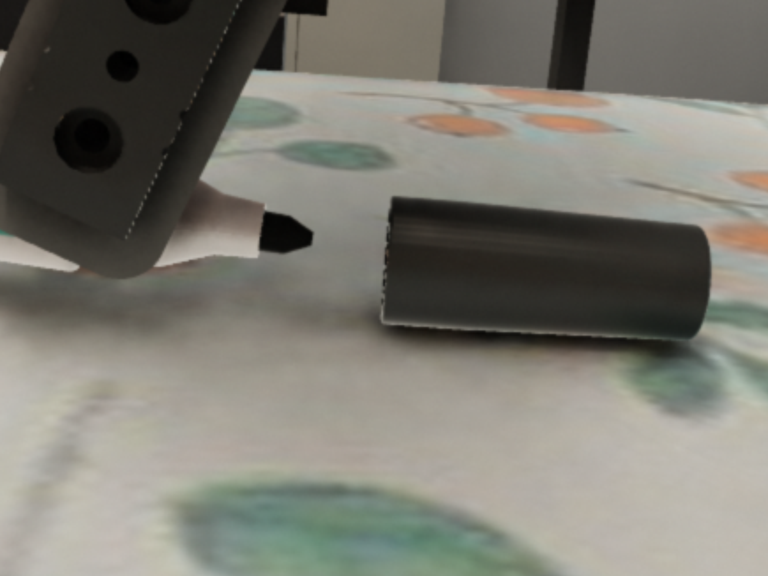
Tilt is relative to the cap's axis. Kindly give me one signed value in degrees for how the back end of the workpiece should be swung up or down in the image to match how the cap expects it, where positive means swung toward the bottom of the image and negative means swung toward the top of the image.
+5°
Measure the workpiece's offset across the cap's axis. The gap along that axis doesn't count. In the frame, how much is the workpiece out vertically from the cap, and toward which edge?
1.8 mm, toward the top edge
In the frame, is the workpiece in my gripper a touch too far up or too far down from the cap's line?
up
